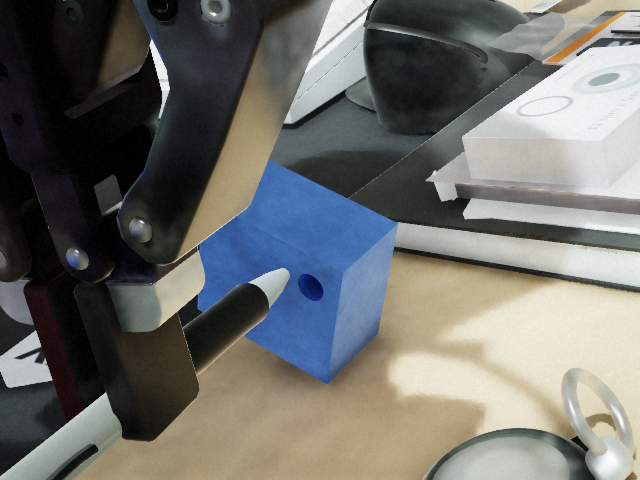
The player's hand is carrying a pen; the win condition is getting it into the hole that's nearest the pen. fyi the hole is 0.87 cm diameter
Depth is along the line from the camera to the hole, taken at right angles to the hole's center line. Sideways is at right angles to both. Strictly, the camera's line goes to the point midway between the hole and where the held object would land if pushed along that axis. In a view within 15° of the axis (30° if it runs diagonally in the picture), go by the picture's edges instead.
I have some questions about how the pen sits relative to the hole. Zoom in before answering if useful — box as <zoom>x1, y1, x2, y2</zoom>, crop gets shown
<zoom>220, 170, 380, 330</zoom>
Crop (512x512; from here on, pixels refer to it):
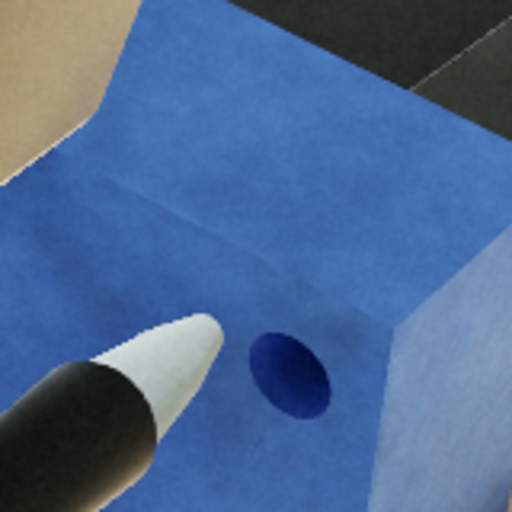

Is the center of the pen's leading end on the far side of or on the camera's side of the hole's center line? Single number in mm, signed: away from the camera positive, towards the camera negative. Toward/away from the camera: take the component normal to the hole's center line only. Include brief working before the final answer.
Leading end at (205, 333), hole at (289, 376)
Gap along the axis ≈ 3.2 mm
Pushed straight in, it lands at (226, 315)
Its miss has a component of 8.0 px away from the camera
Scale that way ≈ 7.5 px/mm
Offset = 8.0 / 7.5 = 1.1 mm
Answer: 1.1

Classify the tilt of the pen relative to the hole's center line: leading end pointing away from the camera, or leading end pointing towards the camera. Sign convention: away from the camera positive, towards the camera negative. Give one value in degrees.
10

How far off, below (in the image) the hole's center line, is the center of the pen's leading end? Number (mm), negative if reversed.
-7.5

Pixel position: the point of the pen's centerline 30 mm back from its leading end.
(17, 489)

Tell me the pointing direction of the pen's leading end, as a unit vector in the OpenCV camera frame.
[0.47, -0.38, 0.80]

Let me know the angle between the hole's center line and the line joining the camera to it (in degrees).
50 degrees

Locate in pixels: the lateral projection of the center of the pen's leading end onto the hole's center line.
(268, 394)
